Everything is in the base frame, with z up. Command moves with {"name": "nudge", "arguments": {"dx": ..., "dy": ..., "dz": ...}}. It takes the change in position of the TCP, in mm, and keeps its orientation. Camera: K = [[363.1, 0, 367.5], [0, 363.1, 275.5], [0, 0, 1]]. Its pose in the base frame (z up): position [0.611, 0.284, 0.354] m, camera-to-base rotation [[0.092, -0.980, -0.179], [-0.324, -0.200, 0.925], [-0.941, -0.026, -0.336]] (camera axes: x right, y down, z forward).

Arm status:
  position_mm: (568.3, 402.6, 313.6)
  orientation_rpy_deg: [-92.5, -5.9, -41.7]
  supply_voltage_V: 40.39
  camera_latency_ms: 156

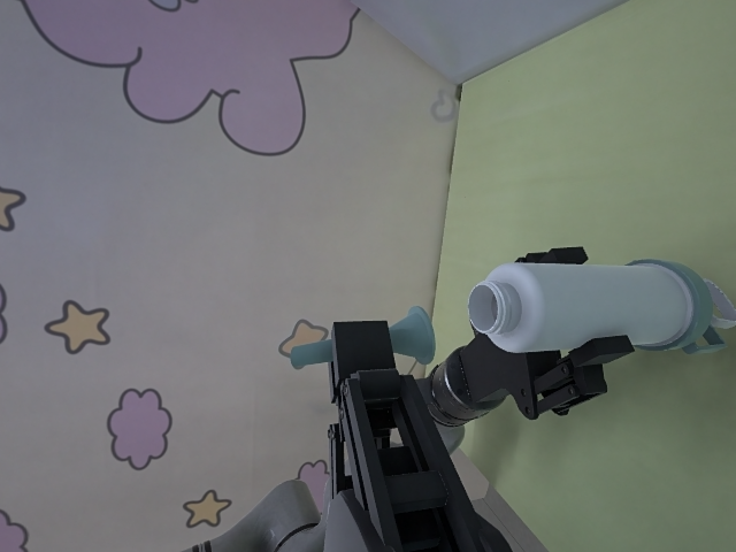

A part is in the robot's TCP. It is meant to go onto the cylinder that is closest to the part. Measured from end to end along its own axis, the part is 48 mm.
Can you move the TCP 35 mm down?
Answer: {"name": "nudge", "arguments": {"dx": 0.0, "dy": 0.0, "dz": -35.0}}
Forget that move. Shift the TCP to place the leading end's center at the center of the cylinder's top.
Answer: {"name": "nudge", "arguments": {"dx": 4.2, "dy": 21.0, "dz": -41.7}}
